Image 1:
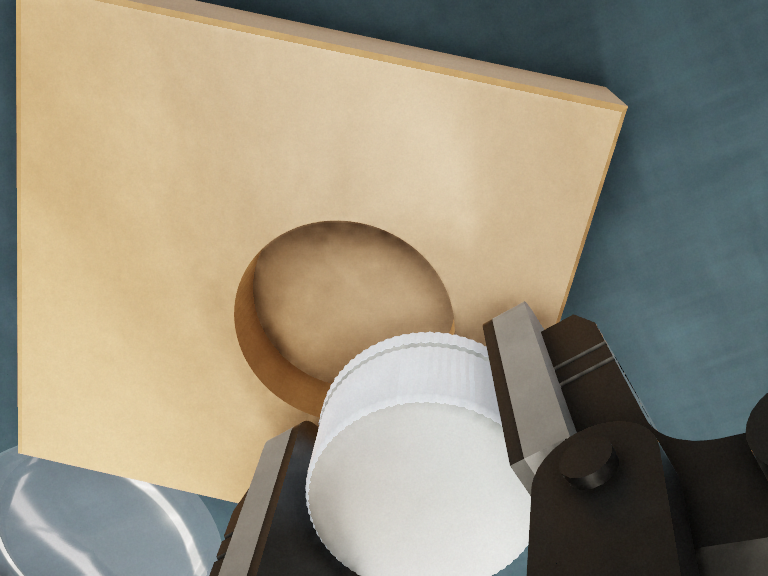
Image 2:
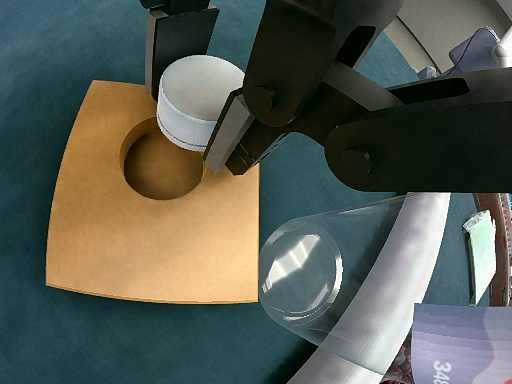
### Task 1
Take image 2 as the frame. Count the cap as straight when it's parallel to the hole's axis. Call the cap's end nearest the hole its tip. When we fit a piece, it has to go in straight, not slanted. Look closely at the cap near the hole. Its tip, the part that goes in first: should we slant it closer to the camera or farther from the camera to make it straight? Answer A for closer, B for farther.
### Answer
B

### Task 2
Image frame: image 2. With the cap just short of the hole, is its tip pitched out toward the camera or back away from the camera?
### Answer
Out toward the camera

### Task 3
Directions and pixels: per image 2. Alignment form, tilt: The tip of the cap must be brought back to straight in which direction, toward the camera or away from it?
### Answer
The tip must be brought back 4° away from the camera.

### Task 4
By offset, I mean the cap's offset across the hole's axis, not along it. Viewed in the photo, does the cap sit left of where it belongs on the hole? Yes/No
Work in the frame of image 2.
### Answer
No

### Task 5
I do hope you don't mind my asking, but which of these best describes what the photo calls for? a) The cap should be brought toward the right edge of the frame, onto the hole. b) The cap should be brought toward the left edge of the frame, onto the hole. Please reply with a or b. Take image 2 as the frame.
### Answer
b

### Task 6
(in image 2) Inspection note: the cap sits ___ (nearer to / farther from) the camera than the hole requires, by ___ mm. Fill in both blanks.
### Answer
Farther from, 16 mm

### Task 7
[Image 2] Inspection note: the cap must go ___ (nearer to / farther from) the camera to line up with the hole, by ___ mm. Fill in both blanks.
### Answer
Nearer to, 16 mm

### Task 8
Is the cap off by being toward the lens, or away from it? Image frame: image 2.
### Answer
Away from the lens, 16 mm.
